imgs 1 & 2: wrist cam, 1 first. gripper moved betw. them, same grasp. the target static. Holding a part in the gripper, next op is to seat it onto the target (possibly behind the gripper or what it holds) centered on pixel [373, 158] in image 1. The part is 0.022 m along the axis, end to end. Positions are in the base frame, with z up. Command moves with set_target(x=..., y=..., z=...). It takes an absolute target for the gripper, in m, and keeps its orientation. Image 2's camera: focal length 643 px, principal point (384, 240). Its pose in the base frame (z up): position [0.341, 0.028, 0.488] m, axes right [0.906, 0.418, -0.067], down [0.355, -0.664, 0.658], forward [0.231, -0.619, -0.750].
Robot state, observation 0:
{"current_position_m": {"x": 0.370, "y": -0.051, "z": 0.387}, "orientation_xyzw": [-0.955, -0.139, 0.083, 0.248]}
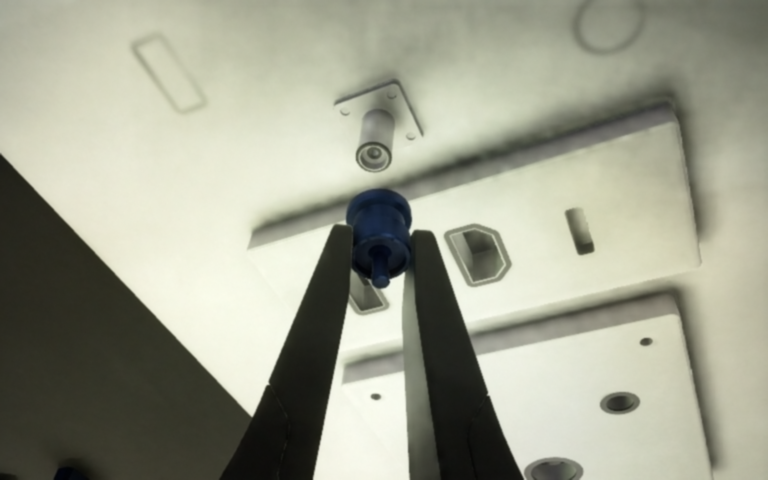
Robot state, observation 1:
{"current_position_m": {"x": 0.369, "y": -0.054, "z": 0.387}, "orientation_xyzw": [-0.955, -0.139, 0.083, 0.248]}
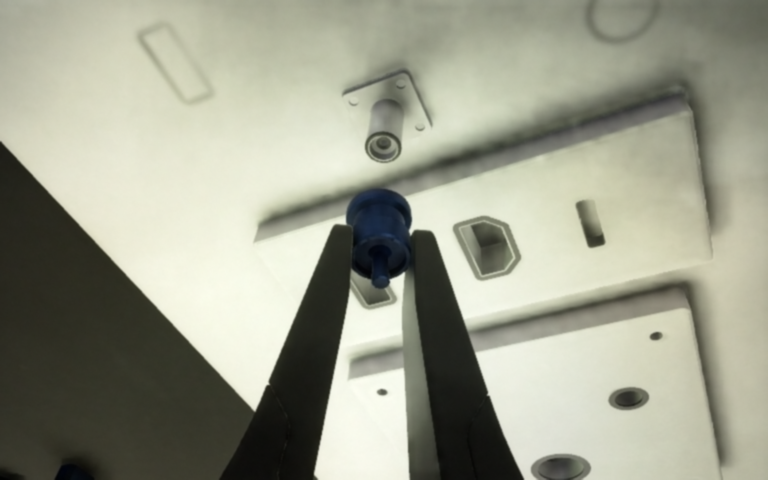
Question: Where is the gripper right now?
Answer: {"x": 0.369, "y": -0.054, "z": 0.387}
